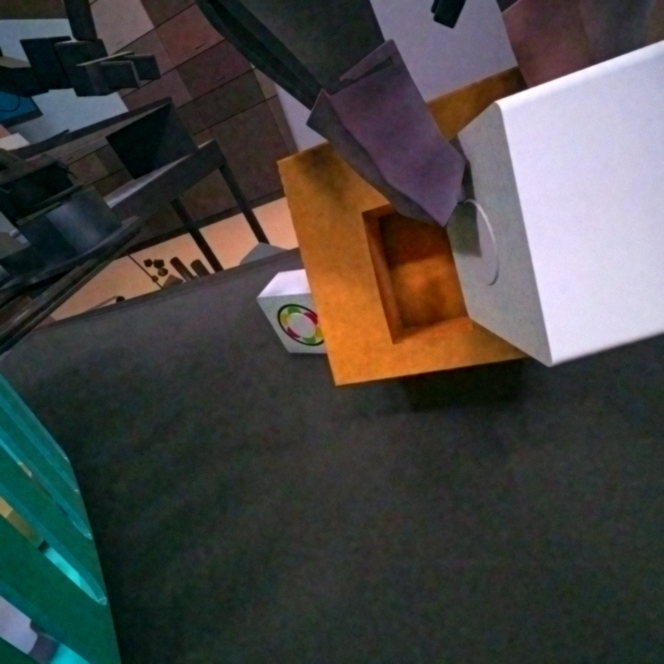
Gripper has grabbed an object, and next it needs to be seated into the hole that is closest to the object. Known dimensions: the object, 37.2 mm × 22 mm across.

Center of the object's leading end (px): (495, 226)
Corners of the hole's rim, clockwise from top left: (360, 212), (445, 186), (474, 330), (391, 345)
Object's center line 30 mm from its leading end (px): (575, 221)
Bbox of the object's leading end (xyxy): [428, 124, 557, 317]
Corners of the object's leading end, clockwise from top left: (428, 158), (526, 124), (557, 289), (468, 317)
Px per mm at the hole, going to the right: 3.8
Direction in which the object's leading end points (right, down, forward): [0.02, -0.24, 0.97]
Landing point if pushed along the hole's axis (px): (492, 228)
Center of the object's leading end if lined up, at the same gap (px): (412, 273)
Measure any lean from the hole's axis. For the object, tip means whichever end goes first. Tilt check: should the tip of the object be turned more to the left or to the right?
right
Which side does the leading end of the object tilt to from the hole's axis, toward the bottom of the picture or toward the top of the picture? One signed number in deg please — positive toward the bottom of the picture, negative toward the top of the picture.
-1.0
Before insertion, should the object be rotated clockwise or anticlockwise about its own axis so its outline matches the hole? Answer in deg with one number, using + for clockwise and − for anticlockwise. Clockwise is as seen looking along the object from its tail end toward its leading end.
+3.0
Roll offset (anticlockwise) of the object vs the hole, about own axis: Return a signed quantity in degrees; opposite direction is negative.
+3.0
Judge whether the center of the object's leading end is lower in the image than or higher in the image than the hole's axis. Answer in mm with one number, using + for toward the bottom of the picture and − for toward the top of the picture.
-10.8
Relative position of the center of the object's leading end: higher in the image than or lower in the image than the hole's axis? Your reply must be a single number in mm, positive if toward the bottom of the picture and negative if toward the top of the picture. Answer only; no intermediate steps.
-10.8
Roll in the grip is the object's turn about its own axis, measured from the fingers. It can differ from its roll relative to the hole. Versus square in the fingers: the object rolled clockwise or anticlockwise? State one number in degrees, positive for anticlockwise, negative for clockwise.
-8.4
